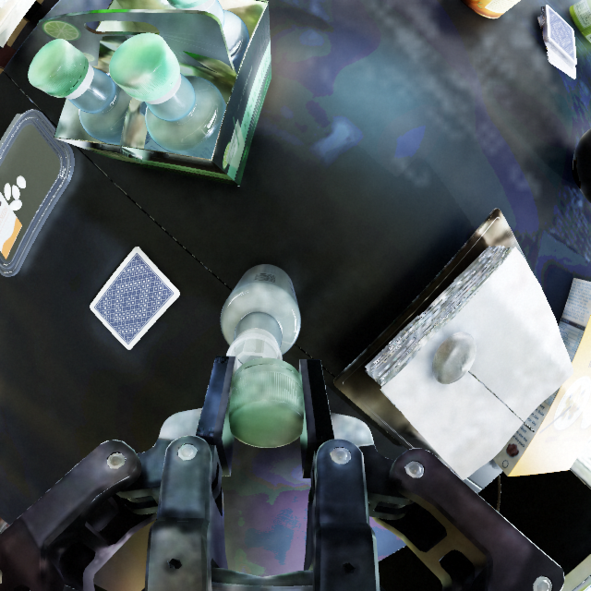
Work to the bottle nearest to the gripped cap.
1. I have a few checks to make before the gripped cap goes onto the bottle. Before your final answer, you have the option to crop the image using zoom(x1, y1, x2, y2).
zoom(170, 290, 330, 450)
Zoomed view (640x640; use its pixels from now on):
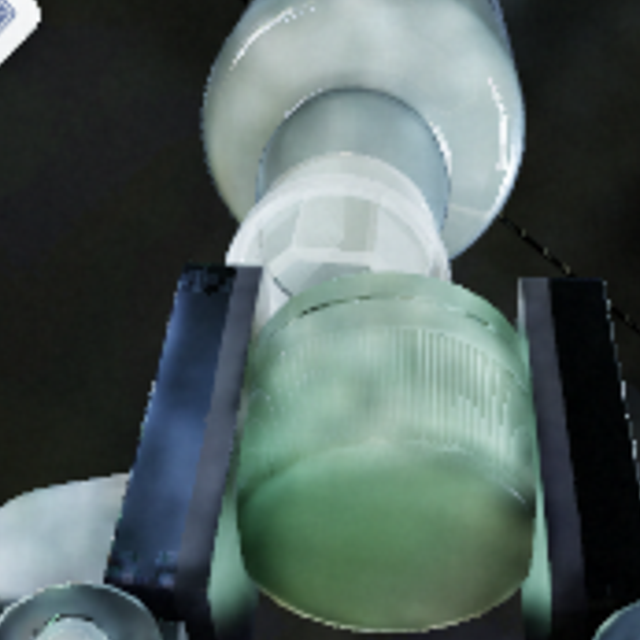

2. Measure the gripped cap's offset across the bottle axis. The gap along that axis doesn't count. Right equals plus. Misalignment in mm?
6.0 mm

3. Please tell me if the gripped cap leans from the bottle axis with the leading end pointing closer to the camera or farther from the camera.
Closer

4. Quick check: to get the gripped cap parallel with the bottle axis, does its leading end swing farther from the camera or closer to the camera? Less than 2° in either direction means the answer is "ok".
Farther

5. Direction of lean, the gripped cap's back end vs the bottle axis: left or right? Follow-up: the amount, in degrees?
2° right

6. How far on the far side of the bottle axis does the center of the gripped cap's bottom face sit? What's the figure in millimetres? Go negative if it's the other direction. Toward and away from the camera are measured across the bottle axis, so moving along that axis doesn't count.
-2.0

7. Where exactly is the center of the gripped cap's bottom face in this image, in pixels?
(389, 376)

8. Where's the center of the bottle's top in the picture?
(328, 338)

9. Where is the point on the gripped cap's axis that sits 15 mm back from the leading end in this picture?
(387, 502)

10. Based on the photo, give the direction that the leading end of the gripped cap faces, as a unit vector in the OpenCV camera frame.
[-0.06, -0.45, 0.89]

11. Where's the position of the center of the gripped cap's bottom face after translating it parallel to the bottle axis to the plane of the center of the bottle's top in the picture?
(391, 328)

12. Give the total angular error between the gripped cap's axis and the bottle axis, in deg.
14
